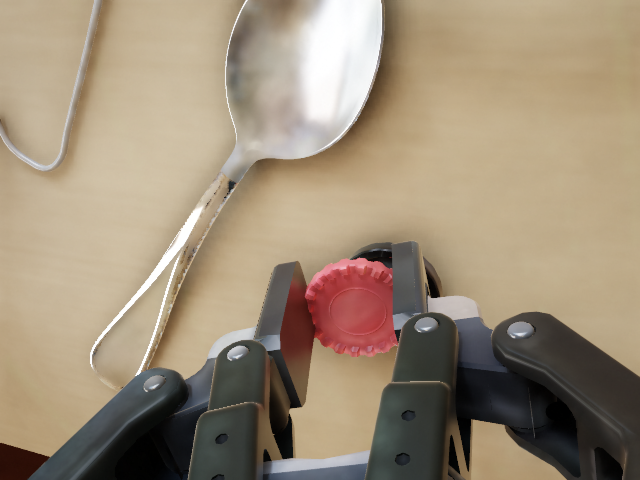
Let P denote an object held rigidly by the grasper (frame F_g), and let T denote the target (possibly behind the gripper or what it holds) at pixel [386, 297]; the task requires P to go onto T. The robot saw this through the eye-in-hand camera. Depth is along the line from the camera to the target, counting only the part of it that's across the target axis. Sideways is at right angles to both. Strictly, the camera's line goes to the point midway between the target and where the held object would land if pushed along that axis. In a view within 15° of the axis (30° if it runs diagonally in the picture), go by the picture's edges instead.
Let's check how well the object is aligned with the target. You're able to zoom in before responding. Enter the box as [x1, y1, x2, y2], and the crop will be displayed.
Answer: [240, 120, 500, 380]
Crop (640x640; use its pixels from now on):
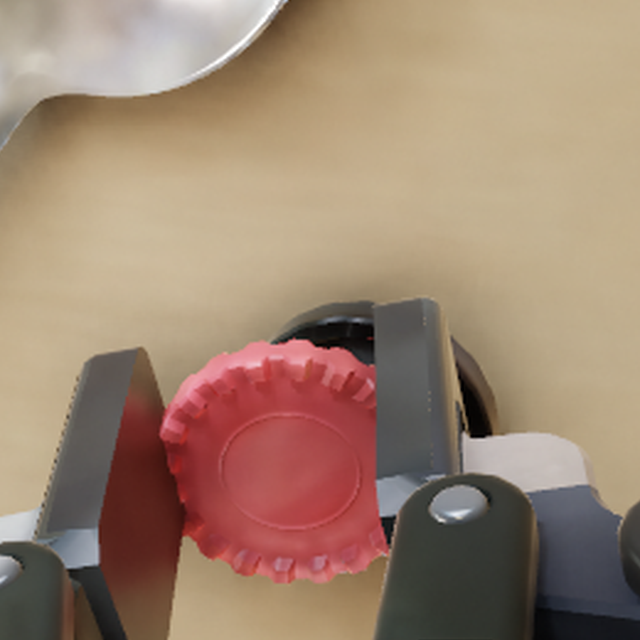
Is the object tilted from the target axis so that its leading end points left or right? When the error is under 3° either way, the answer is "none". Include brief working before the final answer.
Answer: Leading end at [291, 452]
10 mm back along its center line: [287, 503]
If it were straight, that would be at [267, 497]
The difference has a component of 20.3 px right
At about 8.89 px/mm, that's 20.3 / 8.89 = 2.3 mm
Its rear end leans asin(2.3 / 10) = 13° that way, so its leading end points left
Answer: left
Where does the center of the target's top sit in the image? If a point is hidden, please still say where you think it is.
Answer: [361, 436]
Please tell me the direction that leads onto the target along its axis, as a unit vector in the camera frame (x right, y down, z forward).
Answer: [0.33, -0.42, 0.84]
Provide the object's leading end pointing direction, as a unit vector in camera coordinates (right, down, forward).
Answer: [0.11, -0.48, 0.87]
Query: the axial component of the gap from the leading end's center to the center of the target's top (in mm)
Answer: 7.5 mm
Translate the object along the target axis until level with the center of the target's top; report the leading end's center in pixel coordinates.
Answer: [308, 421]
